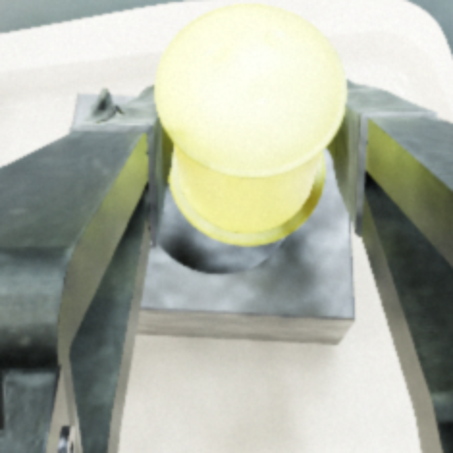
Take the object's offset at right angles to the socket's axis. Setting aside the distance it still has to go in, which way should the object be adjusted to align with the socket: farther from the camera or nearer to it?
Nearer
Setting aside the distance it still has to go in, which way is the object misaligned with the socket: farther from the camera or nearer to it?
Farther
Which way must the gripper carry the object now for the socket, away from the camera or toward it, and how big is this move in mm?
Toward the camera, 1.9 mm.
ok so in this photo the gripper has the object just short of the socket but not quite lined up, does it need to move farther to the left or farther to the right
farther to the left
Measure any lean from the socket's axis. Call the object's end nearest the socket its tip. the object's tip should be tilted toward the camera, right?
yes
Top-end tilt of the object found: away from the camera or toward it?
The top end is tilted 2° toward the camera.
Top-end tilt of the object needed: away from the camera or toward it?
The top end needs tilting 2° away from the camera.
